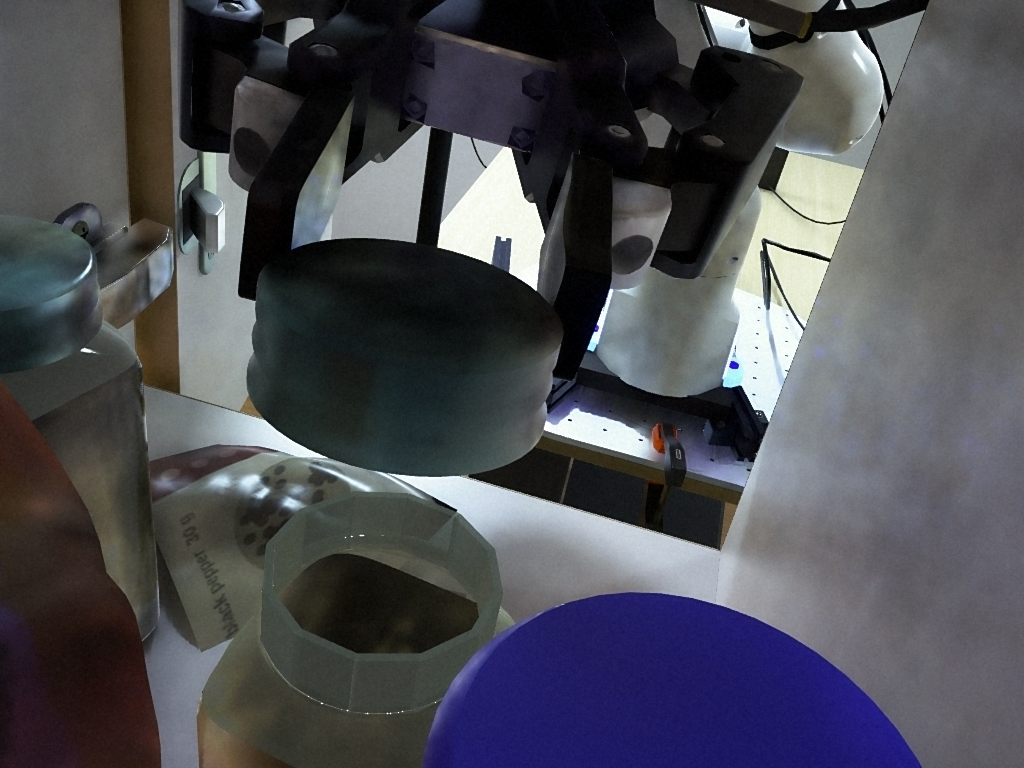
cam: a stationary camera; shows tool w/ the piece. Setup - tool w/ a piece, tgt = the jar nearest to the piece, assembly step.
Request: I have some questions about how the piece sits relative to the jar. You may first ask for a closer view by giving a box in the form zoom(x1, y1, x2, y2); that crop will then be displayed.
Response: zoom(30, 148, 650, 768)
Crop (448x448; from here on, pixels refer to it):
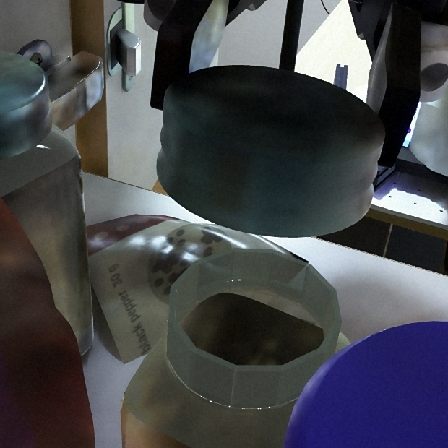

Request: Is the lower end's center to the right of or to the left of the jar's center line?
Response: left

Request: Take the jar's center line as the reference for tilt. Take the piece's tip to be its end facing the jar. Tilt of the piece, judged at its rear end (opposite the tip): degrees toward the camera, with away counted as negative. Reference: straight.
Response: -6°

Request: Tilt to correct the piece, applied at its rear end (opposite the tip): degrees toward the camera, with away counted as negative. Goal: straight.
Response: 6°

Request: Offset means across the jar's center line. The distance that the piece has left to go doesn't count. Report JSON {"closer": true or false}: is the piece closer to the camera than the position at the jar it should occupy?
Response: {"closer": false}

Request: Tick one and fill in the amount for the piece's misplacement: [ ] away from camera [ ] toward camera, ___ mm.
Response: Away from camera, 4.0 mm

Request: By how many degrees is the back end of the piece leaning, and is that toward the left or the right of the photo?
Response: 2°, toward the right.

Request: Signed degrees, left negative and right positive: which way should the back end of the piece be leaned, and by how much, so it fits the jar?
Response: -2°

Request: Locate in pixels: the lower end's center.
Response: (267, 177)

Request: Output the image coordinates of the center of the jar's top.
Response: (256, 303)

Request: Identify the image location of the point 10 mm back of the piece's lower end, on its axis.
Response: (275, 133)

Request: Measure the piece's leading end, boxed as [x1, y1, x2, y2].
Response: [156, 129, 372, 238]

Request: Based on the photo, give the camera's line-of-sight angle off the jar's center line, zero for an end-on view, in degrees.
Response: 46

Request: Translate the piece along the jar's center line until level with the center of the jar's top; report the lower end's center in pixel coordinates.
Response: (253, 290)
